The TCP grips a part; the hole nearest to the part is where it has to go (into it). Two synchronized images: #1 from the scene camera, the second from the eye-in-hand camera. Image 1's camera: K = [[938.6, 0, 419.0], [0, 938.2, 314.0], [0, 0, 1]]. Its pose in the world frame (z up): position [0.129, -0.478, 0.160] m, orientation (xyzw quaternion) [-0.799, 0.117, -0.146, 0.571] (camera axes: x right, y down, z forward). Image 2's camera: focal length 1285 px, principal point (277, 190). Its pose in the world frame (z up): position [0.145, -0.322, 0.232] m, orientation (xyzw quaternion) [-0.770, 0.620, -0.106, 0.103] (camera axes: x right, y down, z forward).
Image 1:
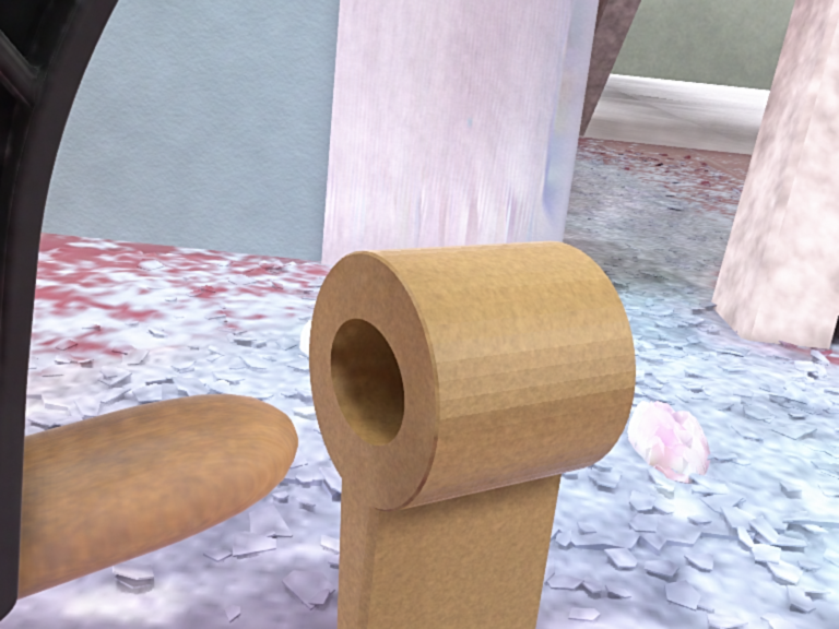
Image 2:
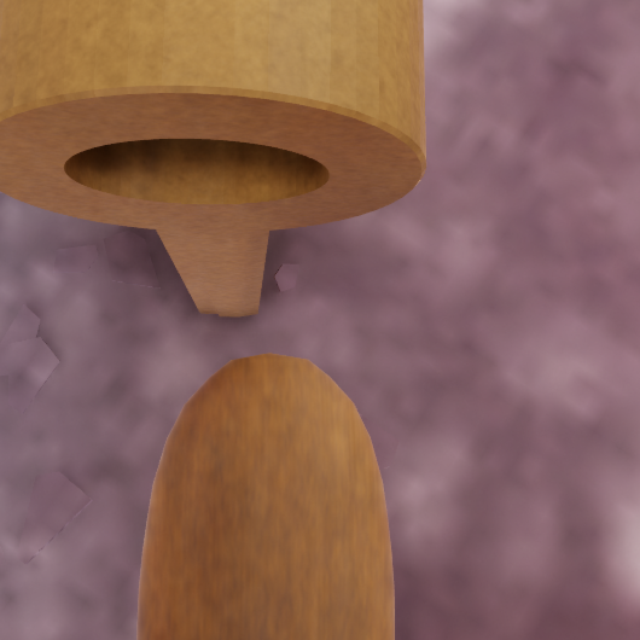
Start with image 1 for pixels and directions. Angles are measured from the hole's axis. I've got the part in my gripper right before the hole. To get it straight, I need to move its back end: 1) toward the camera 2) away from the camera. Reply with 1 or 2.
1
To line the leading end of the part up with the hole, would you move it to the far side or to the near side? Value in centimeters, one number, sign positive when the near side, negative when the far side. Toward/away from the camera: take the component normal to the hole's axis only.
-0.65
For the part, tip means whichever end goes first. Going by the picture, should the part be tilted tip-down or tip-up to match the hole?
tip-down
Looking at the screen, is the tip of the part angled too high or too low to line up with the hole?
Too high
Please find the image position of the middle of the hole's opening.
(365, 381)
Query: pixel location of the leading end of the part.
(291, 429)
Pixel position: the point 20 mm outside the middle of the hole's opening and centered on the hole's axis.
(275, 393)
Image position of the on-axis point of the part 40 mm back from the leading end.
(74, 498)
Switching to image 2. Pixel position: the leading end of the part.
(270, 352)
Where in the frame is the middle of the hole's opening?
(197, 174)
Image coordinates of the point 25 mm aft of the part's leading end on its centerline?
(268, 573)
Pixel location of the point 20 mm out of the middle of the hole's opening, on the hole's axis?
(191, 341)
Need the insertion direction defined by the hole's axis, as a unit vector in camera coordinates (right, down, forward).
[0.01, -0.96, 0.29]
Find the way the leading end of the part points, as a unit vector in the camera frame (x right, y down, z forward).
[0.01, -0.99, 0.14]
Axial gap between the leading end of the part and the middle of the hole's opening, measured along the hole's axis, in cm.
2.05 cm
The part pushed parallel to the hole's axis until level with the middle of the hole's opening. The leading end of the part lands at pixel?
(273, 185)
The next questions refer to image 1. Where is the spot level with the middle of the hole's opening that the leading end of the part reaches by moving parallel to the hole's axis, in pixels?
(385, 414)
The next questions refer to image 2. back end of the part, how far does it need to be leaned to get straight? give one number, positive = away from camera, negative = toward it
-9°
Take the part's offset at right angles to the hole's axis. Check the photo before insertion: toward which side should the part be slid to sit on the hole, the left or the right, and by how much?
The left, 9.1 mm
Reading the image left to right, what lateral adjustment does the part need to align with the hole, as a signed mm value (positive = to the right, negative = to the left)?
-9.1 mm
